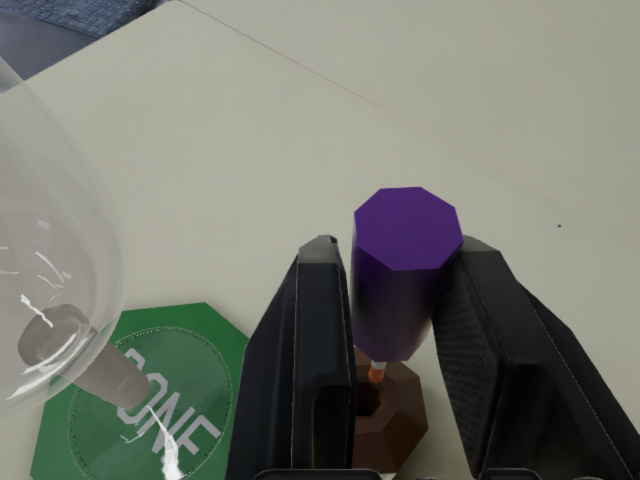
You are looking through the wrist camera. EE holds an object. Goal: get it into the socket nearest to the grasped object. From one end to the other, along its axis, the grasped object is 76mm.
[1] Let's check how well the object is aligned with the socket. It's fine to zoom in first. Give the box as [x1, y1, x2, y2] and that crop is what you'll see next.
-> [310, 310, 440, 440]
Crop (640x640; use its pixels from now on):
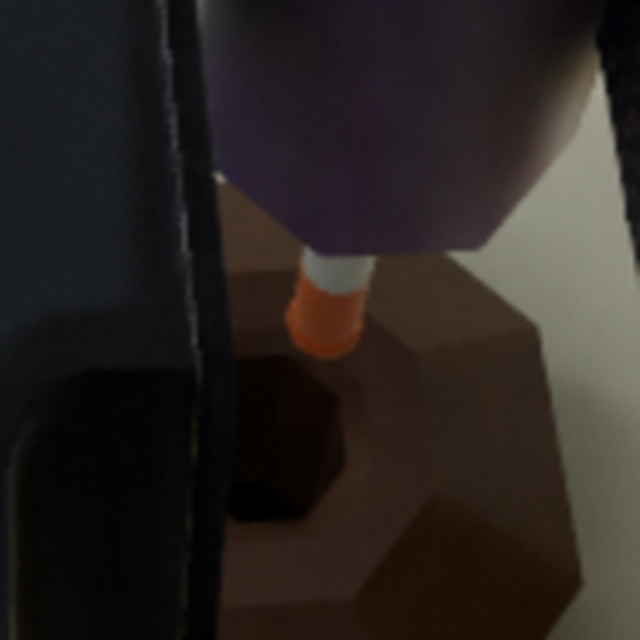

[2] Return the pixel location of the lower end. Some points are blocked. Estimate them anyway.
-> [322, 332]

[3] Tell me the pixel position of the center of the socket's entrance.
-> [263, 431]

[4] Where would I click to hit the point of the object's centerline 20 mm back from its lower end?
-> [349, 206]

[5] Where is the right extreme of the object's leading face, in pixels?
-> [357, 332]

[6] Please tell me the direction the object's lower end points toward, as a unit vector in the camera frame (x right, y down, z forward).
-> [0.02, 0.58, 0.81]

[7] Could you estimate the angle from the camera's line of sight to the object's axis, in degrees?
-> 20

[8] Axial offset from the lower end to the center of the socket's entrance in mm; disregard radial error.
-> Can't tell exactly from nearly end-on: roughly 6 to 23 mm. A side view would help.

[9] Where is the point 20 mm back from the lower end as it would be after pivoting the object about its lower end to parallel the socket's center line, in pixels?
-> [344, 226]

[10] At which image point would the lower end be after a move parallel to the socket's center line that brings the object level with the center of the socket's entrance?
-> [306, 407]

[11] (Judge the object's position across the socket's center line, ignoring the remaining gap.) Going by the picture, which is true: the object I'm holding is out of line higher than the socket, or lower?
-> higher

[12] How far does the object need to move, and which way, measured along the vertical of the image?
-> 1.6 mm toward the bottom

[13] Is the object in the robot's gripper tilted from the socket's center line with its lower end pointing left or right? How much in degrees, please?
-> 1° left

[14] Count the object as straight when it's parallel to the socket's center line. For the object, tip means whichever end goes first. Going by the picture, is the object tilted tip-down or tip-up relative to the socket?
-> tip-down

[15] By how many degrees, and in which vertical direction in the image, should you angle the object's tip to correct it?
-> 3° up

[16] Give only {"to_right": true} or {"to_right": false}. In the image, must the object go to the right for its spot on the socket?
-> {"to_right": false}

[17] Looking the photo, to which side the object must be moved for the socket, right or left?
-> Left
